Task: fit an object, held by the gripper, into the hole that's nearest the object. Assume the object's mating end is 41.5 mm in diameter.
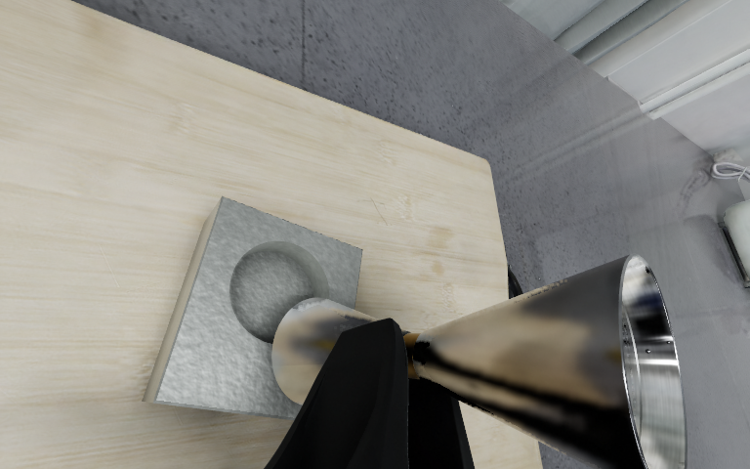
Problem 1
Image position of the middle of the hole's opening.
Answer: (283, 290)

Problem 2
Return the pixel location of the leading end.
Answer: (317, 350)

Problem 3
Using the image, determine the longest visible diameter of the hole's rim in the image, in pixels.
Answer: 105

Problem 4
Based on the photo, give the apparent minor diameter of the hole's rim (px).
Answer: 98

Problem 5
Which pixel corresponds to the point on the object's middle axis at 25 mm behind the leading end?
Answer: (360, 352)

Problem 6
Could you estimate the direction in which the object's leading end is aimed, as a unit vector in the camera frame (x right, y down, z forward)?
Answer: [-0.70, 0.17, 0.69]

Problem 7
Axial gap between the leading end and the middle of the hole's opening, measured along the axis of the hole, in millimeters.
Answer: 6.1 mm

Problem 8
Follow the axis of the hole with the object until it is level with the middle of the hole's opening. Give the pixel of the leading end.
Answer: (311, 351)

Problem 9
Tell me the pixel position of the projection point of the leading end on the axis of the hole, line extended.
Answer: (289, 287)

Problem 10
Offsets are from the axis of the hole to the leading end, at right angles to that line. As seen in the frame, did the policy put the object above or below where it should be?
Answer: Below

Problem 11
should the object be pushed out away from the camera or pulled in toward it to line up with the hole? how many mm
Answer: pulled in toward the camera, 4.0 mm

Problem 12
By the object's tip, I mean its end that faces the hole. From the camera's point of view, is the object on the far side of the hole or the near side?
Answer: The far side

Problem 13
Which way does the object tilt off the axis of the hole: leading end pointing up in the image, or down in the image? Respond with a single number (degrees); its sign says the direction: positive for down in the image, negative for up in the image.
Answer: -10

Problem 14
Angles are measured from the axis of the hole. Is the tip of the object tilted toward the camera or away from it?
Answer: toward

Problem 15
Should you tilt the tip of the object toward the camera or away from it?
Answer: away
